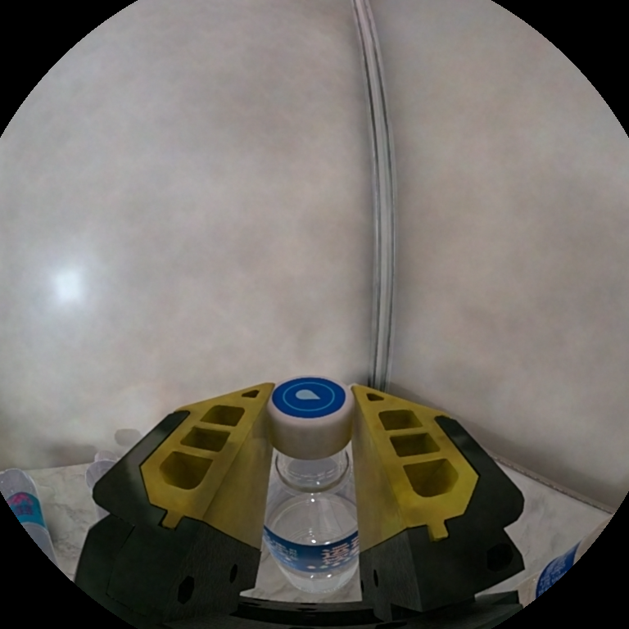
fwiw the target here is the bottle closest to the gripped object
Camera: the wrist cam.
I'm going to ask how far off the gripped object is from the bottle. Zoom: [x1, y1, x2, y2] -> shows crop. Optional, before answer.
[240, 380, 370, 510]
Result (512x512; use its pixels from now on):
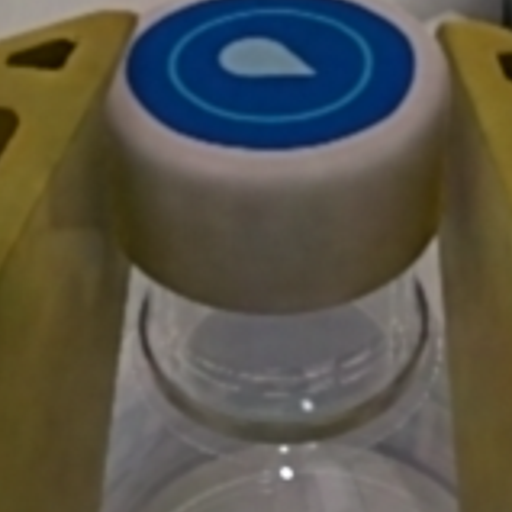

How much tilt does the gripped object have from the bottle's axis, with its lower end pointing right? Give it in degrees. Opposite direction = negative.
-1

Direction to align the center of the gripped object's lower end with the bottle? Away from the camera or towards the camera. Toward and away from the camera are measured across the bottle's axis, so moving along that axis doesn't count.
Away

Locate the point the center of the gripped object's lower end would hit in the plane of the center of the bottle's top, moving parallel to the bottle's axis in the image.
[277, 237]

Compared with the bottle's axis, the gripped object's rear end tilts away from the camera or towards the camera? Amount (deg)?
Away, 1°

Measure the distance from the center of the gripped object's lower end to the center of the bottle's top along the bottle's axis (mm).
5.8 mm

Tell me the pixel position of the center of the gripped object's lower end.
[275, 193]

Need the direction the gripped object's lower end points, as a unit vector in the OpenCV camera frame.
[0.02, 0.96, 0.27]

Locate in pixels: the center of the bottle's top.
[278, 224]
